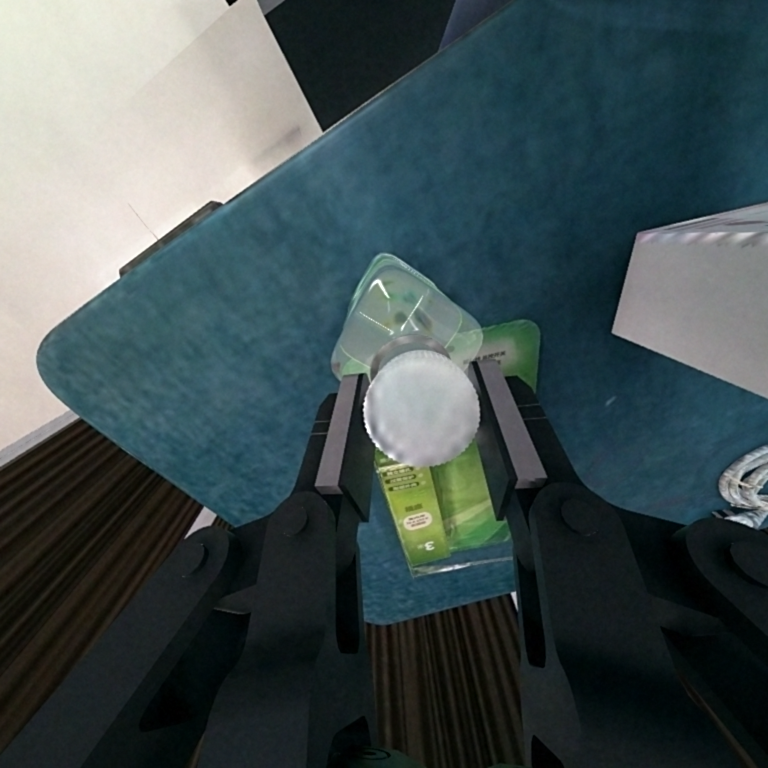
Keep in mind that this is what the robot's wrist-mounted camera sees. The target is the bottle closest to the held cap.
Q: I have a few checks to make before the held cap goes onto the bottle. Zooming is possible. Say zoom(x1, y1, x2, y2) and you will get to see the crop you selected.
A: zoom(330, 280, 520, 470)
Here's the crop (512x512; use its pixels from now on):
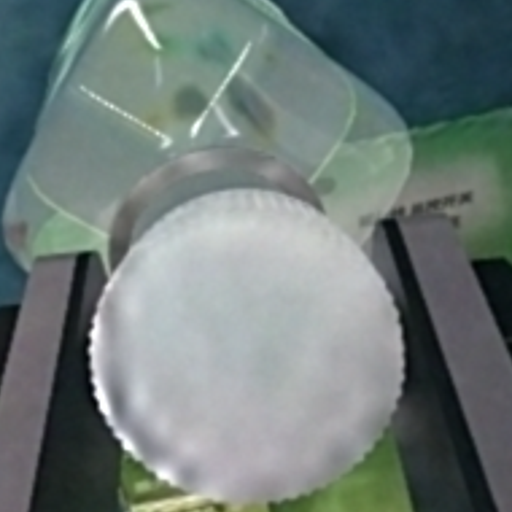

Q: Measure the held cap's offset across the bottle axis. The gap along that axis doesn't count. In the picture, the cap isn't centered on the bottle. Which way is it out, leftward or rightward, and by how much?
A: Rightward, 0.8 mm

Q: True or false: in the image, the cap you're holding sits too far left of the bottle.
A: False

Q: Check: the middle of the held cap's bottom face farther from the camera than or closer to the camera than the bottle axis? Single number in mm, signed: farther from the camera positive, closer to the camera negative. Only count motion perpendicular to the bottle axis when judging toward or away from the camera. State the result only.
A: 0.4

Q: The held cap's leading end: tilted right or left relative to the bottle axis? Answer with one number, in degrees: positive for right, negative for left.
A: 4.4

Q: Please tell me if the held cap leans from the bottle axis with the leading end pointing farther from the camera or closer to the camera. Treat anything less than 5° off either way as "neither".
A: Farther

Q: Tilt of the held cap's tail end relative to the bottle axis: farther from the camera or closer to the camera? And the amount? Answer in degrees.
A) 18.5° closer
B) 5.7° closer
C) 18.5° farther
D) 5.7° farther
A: A
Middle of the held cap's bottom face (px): (242, 317)
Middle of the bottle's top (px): (219, 255)
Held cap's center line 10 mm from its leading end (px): (242, 343)
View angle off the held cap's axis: 16.4°
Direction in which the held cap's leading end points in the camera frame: [0.13, -0.23, 0.96]
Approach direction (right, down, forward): [-0.03, -0.50, 0.87]
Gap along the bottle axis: 16.3 mm
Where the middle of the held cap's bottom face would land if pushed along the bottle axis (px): (225, 256)
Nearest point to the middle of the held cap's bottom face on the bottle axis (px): (235, 317)
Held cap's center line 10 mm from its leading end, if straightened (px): (256, 366)
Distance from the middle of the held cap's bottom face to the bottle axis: 0.9 mm
